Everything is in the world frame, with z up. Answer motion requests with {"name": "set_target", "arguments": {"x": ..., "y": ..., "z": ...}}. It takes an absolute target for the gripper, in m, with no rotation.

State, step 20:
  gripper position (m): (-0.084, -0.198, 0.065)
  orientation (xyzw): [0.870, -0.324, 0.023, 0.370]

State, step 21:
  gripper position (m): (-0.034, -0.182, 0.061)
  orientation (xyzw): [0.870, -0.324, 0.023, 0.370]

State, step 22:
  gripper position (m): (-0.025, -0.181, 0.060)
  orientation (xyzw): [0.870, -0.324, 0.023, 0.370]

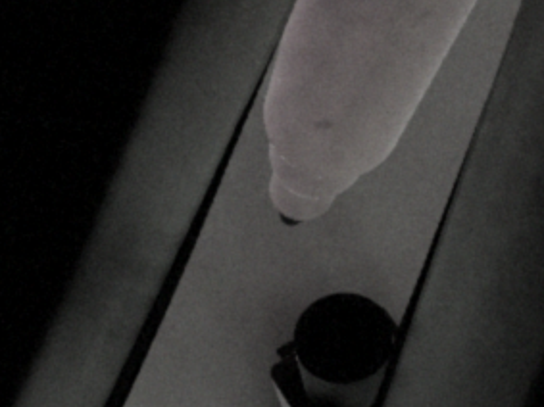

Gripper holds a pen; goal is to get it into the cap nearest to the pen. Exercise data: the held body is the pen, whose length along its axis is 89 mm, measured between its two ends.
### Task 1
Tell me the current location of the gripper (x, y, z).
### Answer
(-0.025, -0.181, 0.060)
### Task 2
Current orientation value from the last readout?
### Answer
[0.870, -0.324, 0.023, 0.370]
